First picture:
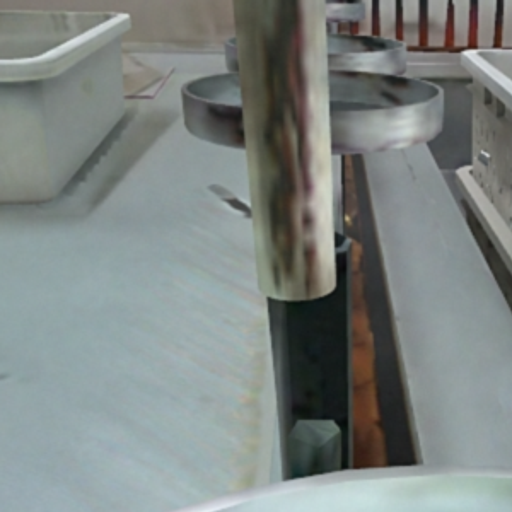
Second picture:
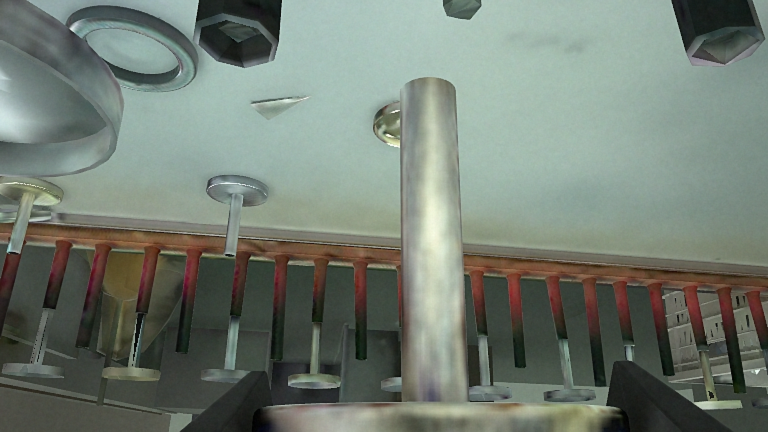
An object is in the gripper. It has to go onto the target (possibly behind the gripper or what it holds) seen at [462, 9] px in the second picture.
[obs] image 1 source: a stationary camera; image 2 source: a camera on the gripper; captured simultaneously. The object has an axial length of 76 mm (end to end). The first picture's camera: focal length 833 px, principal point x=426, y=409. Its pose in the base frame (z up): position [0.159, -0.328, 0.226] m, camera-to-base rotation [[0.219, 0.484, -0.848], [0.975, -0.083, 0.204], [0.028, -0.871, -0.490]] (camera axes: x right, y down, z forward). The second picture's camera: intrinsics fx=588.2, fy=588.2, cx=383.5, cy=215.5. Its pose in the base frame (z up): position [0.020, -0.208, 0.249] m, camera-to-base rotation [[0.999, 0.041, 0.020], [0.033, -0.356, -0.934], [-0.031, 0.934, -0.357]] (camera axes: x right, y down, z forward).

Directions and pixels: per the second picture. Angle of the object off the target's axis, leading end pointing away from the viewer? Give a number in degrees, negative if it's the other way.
-1
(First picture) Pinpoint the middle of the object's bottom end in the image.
x=297, y=285
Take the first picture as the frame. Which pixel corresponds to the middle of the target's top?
x=313, y=428
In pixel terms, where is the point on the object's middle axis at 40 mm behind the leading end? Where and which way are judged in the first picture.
x=280, y=10
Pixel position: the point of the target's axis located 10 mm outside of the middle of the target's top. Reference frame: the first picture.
x=311, y=375
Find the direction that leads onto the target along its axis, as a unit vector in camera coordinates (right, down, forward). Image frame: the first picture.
[-0.03, 0.87, 0.49]
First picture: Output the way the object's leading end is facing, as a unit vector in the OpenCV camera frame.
[-0.02, 0.86, 0.52]
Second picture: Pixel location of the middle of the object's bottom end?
x=427, y=92
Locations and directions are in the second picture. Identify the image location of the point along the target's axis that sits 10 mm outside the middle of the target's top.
x=462, y=45
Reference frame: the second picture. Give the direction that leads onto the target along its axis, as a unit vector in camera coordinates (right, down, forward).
[0.03, -0.93, 0.36]
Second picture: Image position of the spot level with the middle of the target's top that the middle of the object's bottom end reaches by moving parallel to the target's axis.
x=428, y=11
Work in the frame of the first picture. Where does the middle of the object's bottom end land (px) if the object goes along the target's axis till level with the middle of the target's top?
x=303, y=406
